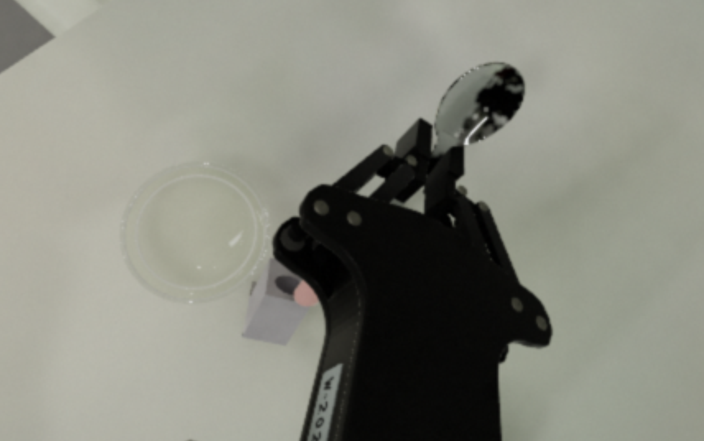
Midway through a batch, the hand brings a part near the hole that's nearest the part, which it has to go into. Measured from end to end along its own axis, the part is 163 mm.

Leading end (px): (301, 301)
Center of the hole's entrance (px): (289, 285)
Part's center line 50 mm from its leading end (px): (348, 251)
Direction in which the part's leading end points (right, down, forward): [-0.53, 0.67, 0.52]
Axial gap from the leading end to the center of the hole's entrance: 2 mm
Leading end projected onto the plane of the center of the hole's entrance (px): (300, 303)
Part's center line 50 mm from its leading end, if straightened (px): (338, 240)
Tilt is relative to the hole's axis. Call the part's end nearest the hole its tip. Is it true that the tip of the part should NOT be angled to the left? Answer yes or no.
yes
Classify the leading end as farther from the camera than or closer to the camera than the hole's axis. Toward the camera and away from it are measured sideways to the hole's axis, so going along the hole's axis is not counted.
Closer
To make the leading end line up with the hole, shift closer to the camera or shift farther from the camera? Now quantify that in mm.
Farther, 7 mm
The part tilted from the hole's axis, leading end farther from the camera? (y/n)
Yes
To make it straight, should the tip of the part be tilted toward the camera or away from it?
The tip should be tilted 2° toward the camera.
